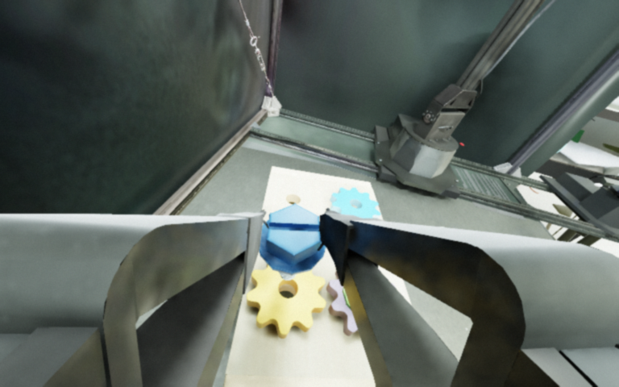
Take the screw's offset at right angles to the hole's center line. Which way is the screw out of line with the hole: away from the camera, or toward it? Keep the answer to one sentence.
It is out of line away from the camera.

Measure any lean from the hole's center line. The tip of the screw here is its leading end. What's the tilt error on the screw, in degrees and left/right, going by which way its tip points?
2° right

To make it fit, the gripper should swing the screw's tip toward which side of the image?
Left

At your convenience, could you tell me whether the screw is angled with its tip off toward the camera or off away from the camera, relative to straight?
Away

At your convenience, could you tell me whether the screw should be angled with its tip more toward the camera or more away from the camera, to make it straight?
Toward

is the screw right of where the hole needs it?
no

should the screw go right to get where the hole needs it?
yes
